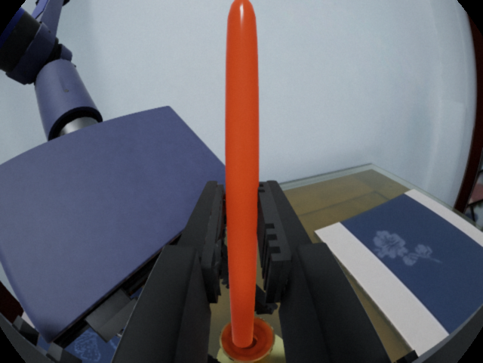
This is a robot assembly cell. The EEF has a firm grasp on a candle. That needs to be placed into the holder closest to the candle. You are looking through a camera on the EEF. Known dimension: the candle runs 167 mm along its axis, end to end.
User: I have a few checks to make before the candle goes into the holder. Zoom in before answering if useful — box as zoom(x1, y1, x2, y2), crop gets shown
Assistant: zoom(200, 263, 300, 363)
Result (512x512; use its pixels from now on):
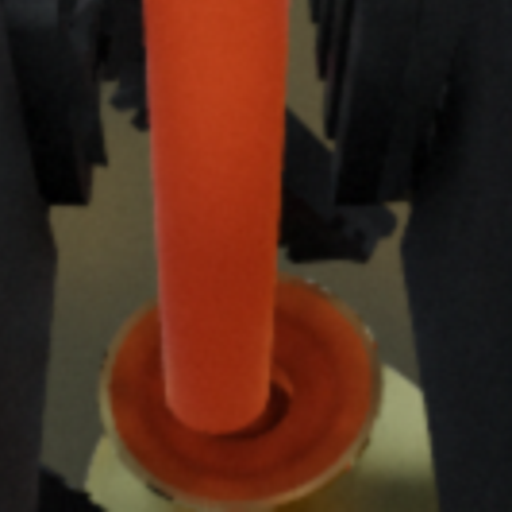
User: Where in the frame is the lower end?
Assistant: (217, 396)
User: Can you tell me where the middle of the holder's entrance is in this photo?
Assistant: (238, 384)
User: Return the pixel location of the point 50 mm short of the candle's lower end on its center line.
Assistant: (216, 107)
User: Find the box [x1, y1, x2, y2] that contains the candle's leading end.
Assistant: [166, 357, 267, 437]
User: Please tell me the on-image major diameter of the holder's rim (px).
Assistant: 253 px
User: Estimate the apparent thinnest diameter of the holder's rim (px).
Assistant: 215 px
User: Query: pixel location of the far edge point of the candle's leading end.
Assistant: (203, 358)
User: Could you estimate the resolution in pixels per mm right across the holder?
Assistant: 8.2
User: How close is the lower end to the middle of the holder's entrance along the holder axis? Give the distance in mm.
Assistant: 6.4 mm
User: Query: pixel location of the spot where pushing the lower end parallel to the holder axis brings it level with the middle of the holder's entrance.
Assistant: (222, 411)
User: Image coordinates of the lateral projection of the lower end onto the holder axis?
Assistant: (234, 368)
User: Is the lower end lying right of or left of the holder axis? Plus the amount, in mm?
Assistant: left, 2.9 mm
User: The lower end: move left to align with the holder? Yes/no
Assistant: no
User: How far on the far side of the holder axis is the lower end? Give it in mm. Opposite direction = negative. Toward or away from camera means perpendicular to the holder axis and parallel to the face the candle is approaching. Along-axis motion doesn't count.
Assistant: -3.1
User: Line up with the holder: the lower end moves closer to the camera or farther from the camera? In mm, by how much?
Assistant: farther, 3.1 mm
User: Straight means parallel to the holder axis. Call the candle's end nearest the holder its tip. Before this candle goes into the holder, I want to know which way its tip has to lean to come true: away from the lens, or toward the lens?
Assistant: Away from the lens
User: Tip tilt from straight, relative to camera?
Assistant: 9° toward the camera.
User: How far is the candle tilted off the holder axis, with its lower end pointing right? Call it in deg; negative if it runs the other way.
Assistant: -9
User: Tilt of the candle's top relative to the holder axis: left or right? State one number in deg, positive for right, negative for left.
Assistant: 9
